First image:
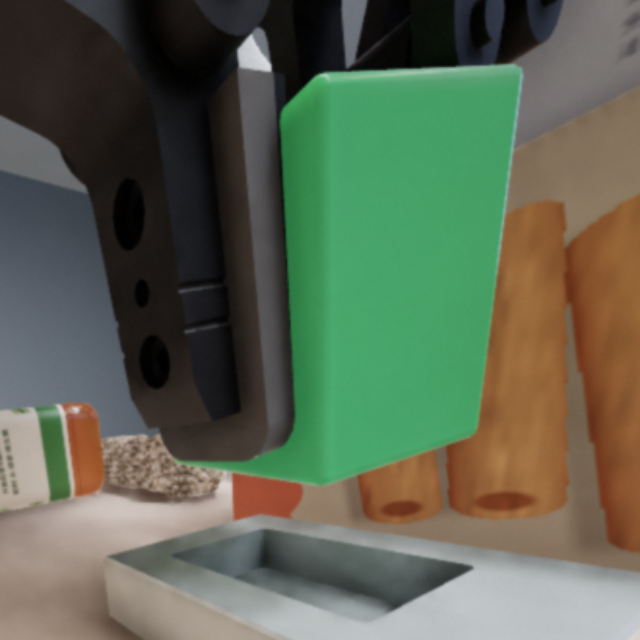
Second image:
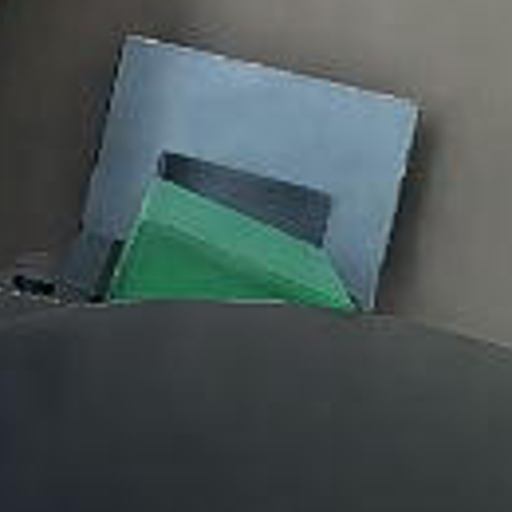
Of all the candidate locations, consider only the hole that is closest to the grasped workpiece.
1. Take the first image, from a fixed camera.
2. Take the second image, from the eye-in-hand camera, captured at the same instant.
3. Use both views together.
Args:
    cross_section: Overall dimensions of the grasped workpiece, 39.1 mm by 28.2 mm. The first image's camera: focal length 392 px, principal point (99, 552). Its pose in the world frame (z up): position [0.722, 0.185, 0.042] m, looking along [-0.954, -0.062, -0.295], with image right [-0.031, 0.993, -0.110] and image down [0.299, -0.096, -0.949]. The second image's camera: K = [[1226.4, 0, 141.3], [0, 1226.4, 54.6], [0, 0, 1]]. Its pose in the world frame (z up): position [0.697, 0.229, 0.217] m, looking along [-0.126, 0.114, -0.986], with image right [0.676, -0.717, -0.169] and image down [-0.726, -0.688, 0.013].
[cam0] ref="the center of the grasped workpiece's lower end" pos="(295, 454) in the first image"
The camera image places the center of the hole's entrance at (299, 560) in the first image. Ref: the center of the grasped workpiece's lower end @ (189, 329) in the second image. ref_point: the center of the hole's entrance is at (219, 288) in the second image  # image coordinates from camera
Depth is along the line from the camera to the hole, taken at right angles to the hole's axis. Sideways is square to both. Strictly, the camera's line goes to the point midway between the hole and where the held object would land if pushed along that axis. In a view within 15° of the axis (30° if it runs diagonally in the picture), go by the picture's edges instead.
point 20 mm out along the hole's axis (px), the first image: (304, 449)
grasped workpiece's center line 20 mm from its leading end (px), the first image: (291, 329)
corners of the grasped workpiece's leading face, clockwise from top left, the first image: (173, 465), (279, 434), (481, 436), (324, 490)
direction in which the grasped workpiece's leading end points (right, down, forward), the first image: [0.21, 0.91, 0.36]
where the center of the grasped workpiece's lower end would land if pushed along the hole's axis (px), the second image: (204, 302)
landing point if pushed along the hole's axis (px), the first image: (292, 554)
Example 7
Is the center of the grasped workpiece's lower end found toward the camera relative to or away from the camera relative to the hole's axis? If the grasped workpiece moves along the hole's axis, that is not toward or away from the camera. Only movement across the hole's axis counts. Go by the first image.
away
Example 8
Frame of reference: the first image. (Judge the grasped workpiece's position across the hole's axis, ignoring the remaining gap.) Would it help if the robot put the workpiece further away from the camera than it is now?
No
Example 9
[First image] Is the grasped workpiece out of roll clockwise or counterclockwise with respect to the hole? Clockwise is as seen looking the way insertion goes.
clockwise
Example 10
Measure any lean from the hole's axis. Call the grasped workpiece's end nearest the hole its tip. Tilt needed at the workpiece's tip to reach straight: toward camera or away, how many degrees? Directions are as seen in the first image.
Toward, 6.4°
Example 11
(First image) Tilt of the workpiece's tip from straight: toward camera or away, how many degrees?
Away, 6.4°
